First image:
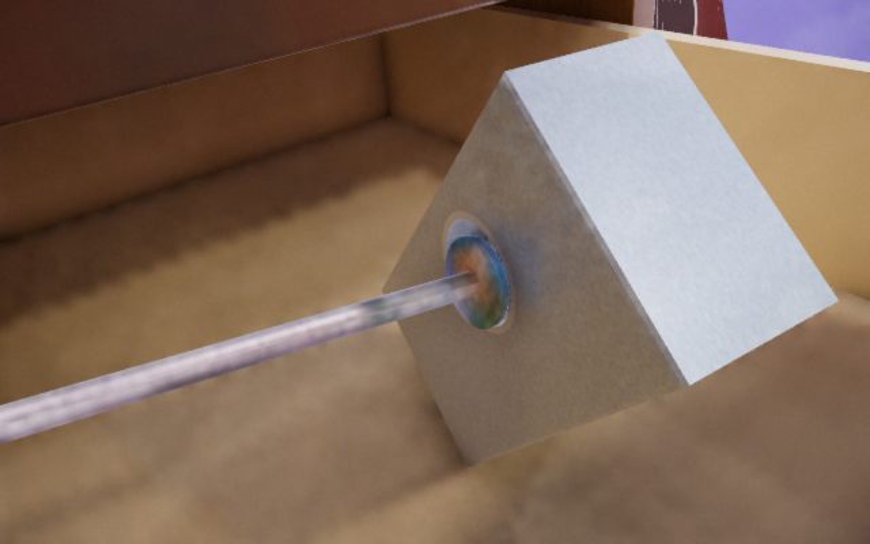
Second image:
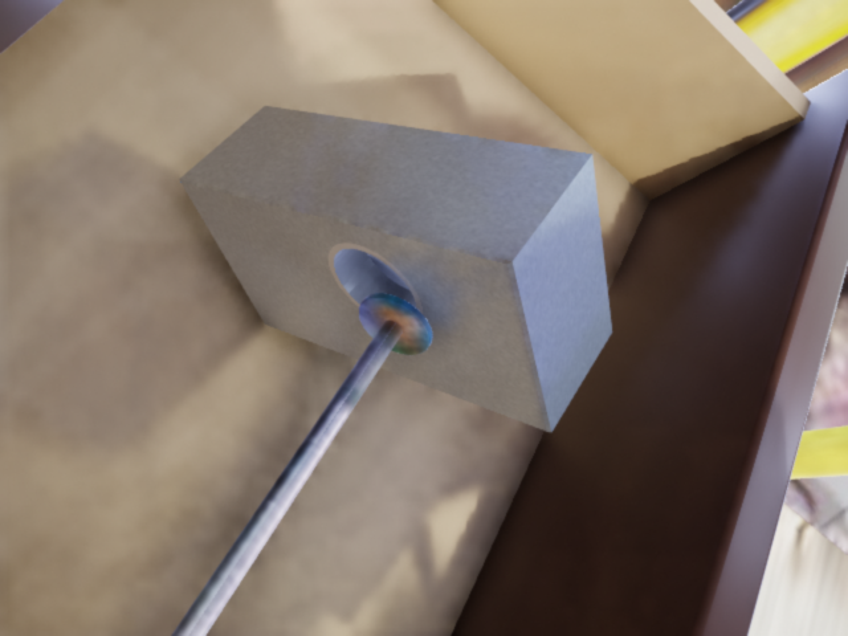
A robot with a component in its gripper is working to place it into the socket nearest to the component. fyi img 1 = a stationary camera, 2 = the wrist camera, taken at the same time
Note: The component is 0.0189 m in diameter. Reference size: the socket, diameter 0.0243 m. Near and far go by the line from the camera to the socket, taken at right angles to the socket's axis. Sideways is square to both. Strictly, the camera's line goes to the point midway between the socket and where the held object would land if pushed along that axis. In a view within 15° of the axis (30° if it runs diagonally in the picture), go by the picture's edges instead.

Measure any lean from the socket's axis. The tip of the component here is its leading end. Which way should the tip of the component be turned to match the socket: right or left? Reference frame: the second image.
Right
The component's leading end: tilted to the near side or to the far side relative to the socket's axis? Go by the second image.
Far side
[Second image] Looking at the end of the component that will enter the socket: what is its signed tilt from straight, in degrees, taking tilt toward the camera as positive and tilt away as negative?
-8°
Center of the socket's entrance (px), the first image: (476, 273)
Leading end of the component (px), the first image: (479, 281)
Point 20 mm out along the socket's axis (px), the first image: (394, 306)
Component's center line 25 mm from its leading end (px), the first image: (368, 314)
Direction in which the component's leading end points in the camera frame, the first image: [0.83, -0.23, 0.51]
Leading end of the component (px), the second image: (397, 322)
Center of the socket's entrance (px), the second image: (374, 287)
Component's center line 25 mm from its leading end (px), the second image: (344, 401)
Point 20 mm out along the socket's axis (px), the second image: (324, 346)
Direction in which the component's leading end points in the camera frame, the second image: [0.44, -0.68, 0.58]
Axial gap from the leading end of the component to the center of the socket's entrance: 0.0049 m
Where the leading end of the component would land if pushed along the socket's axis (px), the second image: (408, 307)
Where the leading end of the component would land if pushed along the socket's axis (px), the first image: (499, 272)
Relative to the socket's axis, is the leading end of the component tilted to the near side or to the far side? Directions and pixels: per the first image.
Far side
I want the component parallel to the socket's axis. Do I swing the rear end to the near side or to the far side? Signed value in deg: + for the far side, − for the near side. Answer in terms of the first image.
7
